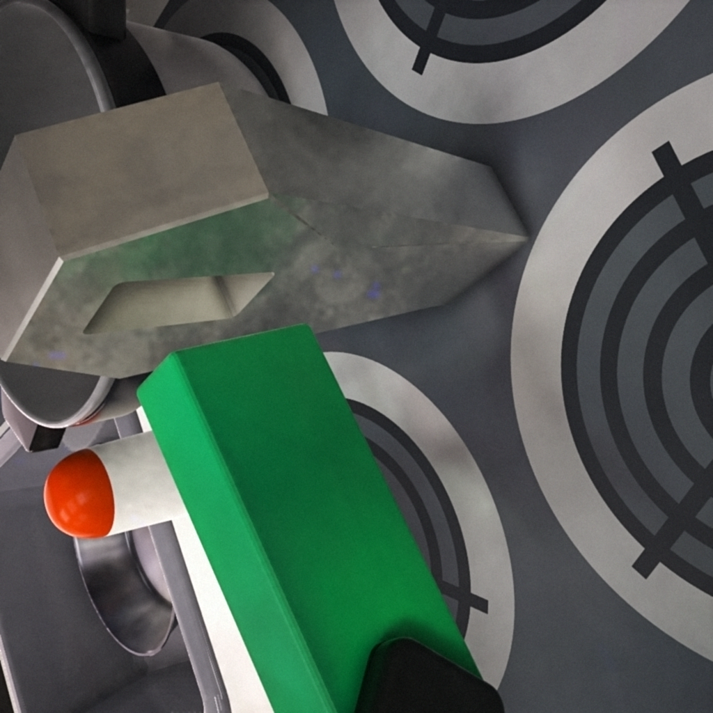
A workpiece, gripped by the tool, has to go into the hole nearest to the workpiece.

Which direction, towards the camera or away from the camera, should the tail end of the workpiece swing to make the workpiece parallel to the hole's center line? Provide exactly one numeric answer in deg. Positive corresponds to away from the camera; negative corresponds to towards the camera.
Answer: -3

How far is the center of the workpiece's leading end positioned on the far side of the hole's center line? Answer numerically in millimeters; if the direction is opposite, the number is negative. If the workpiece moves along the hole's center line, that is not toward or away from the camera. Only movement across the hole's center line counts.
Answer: 3.4

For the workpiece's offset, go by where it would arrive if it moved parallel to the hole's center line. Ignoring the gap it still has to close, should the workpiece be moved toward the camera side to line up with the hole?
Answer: Yes

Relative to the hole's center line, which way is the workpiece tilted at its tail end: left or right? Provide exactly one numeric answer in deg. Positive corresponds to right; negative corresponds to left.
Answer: 2

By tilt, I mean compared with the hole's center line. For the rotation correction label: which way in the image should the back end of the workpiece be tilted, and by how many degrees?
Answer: Left, 2°

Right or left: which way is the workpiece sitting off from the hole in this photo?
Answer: right

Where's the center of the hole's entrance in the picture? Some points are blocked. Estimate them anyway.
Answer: (182, 302)

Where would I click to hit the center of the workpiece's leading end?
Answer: (224, 353)

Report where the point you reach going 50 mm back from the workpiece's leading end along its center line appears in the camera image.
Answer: (356, 638)

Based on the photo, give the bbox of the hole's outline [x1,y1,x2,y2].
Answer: [80, 271, 277, 335]

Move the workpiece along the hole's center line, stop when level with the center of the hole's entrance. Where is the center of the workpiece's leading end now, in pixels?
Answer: (203, 302)
